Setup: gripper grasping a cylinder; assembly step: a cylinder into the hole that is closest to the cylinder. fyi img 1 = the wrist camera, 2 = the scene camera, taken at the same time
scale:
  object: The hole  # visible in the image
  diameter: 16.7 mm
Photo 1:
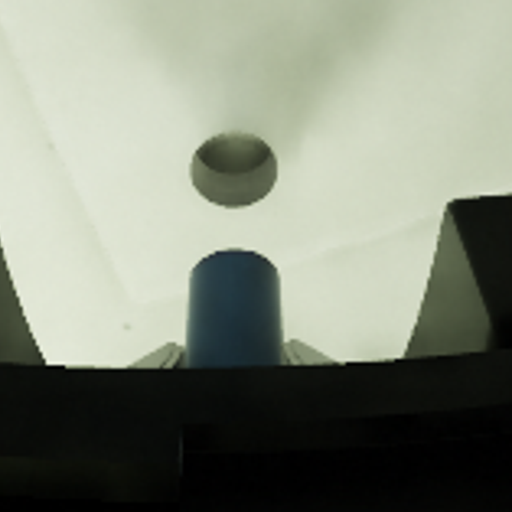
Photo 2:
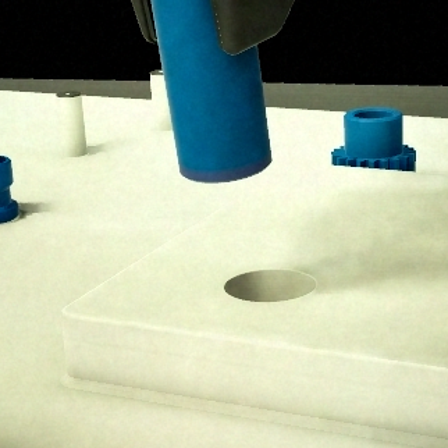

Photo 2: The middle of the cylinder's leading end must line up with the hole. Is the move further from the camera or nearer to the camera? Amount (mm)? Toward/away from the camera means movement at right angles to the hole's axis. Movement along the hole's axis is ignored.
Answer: 6.6 mm further
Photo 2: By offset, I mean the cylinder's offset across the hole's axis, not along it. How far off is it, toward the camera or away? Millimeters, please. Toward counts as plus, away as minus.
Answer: +6.6 mm
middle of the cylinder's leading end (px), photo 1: (234, 281)
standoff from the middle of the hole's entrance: 24.3 mm
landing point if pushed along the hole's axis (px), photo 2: (233, 299)
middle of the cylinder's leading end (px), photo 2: (226, 167)
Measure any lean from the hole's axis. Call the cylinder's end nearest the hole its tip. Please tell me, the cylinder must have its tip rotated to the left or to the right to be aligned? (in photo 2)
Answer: To the left.
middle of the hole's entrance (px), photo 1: (234, 170)
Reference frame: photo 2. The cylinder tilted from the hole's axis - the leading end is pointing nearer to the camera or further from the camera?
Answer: further
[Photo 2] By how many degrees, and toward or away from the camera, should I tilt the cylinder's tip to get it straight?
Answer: 4.3 degrees, toward the camera.
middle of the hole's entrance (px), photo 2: (270, 284)
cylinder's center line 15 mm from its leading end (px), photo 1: (234, 339)
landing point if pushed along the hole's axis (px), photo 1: (234, 212)
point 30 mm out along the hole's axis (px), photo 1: (234, 254)
